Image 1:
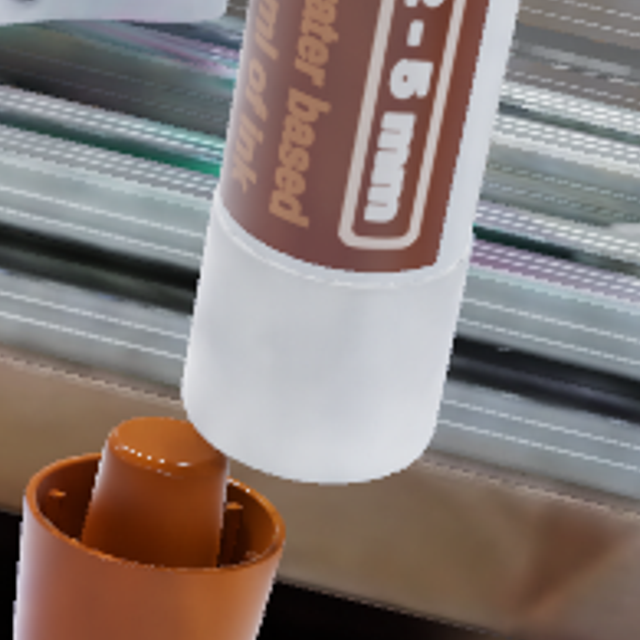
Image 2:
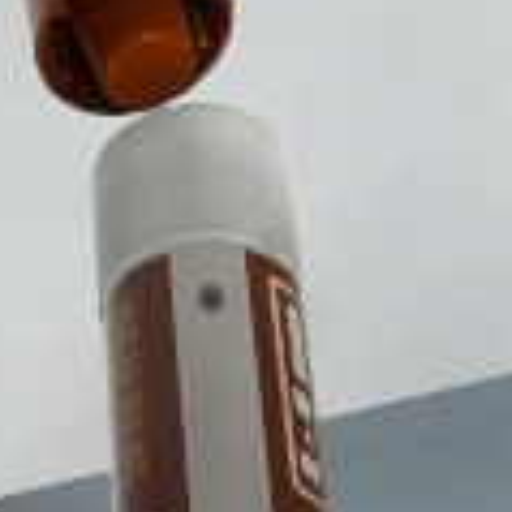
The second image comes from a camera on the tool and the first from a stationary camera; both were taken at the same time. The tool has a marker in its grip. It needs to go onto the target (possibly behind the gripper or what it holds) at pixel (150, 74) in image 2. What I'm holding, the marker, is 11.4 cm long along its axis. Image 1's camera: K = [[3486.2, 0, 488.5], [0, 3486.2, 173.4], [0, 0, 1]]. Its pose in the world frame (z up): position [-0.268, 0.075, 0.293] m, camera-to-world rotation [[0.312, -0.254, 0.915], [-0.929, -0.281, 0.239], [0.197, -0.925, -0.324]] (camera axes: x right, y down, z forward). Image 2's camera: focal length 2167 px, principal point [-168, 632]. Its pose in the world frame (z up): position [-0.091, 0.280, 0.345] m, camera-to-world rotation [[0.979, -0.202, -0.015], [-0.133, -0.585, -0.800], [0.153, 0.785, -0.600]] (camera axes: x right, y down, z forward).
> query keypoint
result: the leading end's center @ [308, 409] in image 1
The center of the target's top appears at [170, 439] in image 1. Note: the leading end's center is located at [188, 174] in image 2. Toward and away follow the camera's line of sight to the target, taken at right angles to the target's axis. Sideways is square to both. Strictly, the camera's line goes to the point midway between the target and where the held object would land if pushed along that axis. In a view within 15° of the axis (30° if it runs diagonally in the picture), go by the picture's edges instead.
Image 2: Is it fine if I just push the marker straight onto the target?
No. Swing the marker's tail end 11° right, pivoting on its leading end. Move the marker 9.1 mm toward the camera. Then guide it straight on.
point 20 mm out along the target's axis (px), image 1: [219, 176]
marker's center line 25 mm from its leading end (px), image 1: [365, 102]
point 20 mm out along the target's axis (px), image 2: [206, 223]
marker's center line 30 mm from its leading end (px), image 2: [212, 429]
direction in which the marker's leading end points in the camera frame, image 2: [0.02, -0.84, 0.55]
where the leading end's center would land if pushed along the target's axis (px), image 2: [176, 143]
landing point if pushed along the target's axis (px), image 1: [296, 465]
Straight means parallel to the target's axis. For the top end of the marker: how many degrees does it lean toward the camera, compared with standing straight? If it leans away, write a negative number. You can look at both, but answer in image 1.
+11°
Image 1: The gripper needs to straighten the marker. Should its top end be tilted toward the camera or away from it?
away
